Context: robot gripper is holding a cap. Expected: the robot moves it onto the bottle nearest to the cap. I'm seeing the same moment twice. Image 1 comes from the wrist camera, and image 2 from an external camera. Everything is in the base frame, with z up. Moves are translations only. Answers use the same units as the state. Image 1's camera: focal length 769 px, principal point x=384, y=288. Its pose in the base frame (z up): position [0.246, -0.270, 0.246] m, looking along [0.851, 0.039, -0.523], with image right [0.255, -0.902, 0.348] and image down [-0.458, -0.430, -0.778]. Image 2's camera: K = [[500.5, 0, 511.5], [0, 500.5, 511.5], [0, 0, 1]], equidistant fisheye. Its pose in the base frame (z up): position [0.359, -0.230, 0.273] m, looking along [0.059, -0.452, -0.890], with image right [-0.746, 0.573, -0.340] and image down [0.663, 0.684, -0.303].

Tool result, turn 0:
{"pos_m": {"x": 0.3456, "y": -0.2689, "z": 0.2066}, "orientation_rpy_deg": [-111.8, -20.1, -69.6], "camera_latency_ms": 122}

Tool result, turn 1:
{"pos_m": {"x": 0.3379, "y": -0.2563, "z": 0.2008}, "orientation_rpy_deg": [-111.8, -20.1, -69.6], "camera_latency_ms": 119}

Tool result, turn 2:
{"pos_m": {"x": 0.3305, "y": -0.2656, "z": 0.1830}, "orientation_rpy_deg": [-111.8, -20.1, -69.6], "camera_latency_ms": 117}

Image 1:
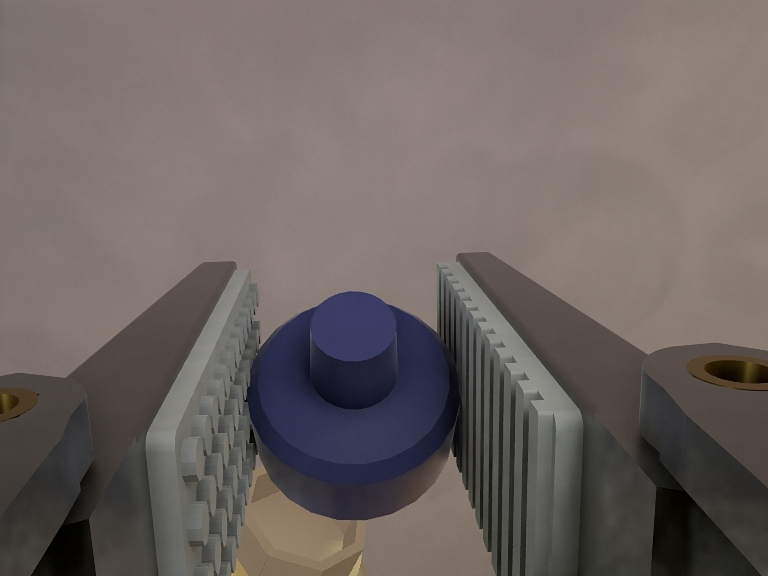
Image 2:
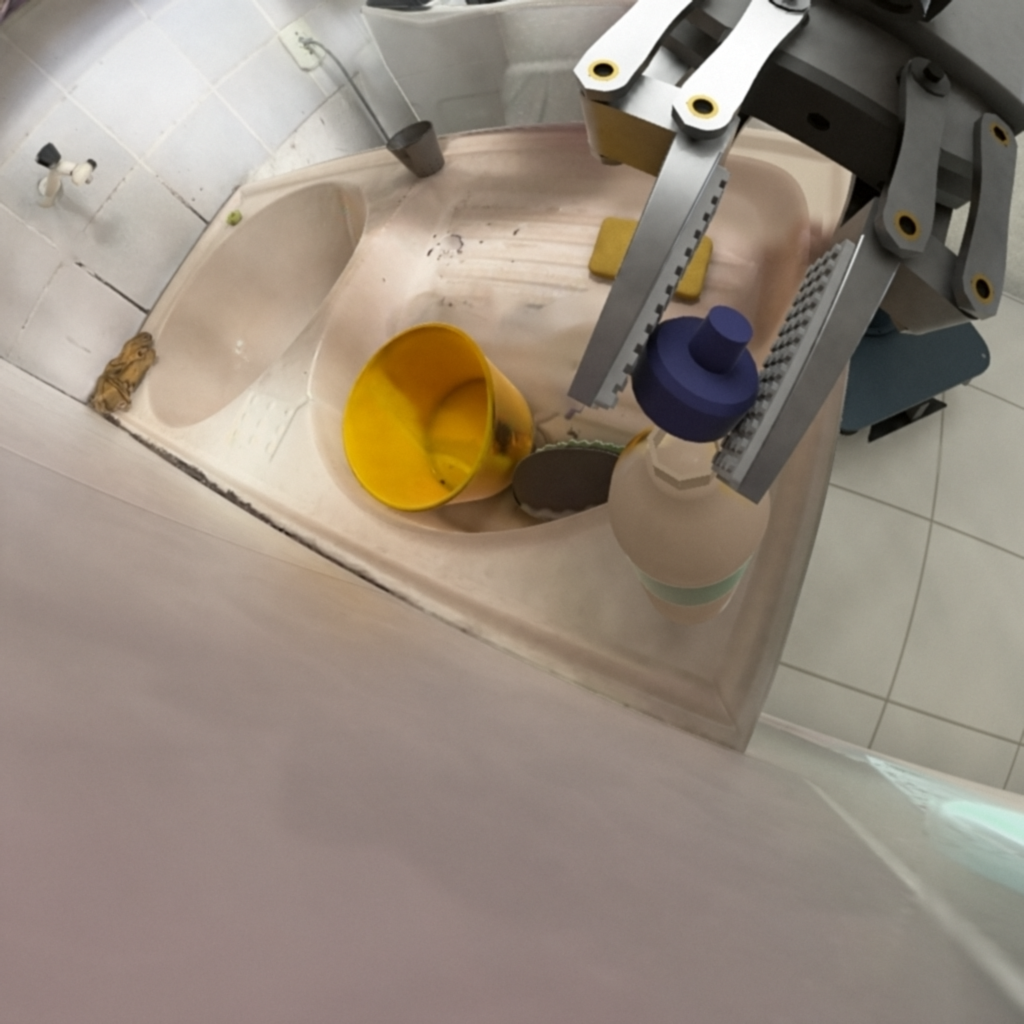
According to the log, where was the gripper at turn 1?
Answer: {"x": 0.3379, "y": -0.2563, "z": 0.2008}
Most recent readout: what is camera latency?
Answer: 117 ms
